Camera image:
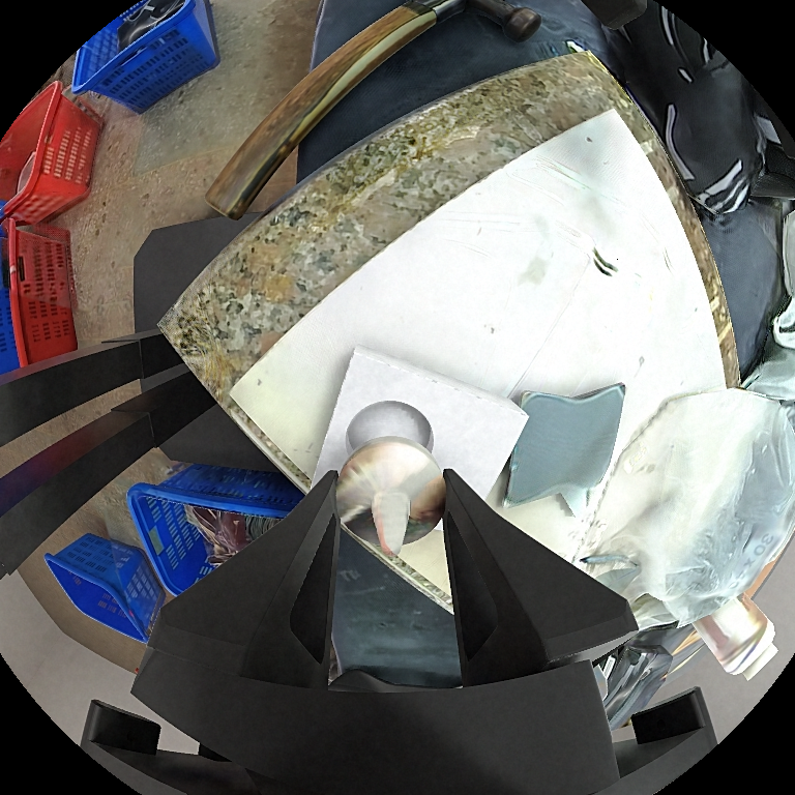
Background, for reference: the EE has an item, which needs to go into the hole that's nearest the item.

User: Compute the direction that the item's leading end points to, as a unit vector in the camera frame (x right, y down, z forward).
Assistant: [-0.02, -0.15, 0.99]

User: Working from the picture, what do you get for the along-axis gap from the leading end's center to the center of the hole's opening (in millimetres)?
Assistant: 27 mm

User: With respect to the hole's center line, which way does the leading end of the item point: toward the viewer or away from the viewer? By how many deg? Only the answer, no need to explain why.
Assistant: away, 8°

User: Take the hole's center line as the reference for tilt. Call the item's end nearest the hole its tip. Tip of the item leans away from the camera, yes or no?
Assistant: Yes

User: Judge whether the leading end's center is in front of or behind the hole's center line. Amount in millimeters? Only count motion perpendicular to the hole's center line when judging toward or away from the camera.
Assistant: behind, 4 mm

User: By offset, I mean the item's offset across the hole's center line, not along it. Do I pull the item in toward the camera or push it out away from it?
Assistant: Pull it in toward the camera, 4 mm.

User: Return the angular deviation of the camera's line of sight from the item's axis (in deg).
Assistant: 24°

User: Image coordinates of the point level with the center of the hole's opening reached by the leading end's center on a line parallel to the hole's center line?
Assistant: (389, 451)

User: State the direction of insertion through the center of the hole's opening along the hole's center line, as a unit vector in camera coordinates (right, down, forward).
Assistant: [-0.04, -0.30, 0.95]

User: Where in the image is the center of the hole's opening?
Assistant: (389, 443)

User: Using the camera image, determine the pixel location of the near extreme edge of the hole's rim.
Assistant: (388, 400)

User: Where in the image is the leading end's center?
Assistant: (390, 484)

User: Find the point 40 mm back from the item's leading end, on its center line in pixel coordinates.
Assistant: (391, 547)

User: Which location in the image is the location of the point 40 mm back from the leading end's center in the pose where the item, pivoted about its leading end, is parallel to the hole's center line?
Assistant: (393, 564)

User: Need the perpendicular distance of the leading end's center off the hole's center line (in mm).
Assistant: 4 mm
